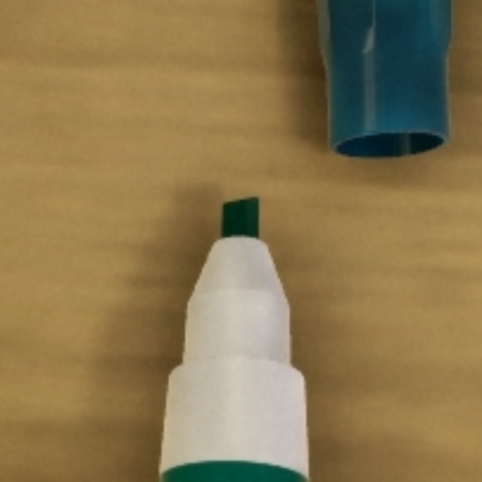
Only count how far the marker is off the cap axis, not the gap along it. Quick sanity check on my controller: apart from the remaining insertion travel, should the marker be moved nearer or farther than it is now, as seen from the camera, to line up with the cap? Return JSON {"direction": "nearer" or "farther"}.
{"direction": "farther"}
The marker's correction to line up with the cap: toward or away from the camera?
Away
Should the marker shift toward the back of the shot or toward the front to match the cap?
Toward the back
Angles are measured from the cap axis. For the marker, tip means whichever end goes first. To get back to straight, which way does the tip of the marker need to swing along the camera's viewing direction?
Toward the camera
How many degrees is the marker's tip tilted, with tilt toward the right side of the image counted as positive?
2°
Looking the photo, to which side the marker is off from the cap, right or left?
Left
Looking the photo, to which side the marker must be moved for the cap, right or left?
Right
